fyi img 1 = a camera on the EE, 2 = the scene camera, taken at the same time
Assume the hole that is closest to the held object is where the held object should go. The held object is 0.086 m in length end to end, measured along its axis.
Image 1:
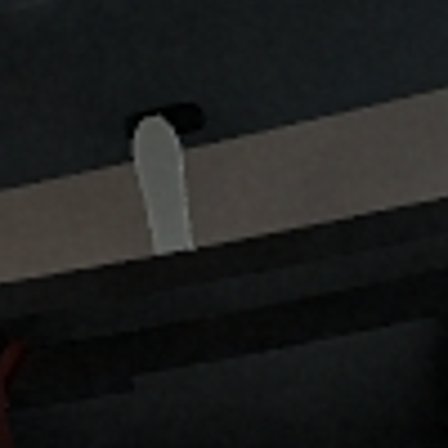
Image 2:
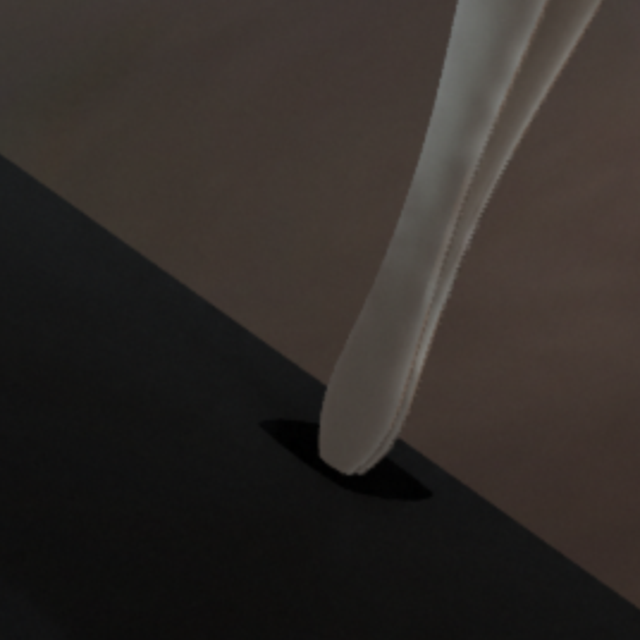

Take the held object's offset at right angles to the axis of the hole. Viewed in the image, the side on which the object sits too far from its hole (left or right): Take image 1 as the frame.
Left
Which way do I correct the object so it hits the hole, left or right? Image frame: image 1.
right
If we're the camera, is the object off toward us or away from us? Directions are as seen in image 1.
toward us
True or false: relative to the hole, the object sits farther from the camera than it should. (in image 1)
False
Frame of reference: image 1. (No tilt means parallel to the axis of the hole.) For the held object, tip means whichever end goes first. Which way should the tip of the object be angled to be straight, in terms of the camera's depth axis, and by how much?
Toward the camera, 4°
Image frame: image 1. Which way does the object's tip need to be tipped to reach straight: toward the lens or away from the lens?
Toward the lens, by 4°.
